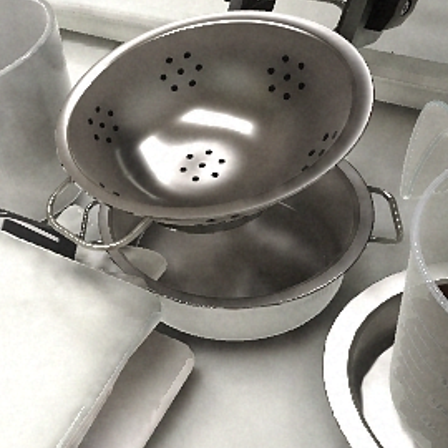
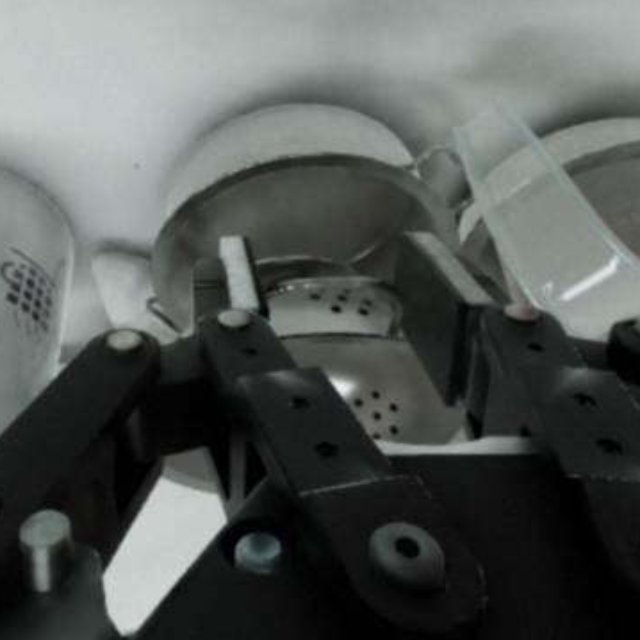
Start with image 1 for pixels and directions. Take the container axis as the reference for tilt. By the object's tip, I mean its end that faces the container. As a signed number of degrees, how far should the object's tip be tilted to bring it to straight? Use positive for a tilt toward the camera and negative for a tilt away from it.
+5°
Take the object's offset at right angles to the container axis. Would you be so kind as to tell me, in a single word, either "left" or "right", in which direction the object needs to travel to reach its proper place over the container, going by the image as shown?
right
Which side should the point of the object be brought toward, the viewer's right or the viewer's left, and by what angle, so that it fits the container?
The viewer's left, 3°
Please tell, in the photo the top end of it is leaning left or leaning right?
left
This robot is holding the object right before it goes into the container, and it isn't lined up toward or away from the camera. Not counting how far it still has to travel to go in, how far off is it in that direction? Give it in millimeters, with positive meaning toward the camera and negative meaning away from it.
-3.3 mm
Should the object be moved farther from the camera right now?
No
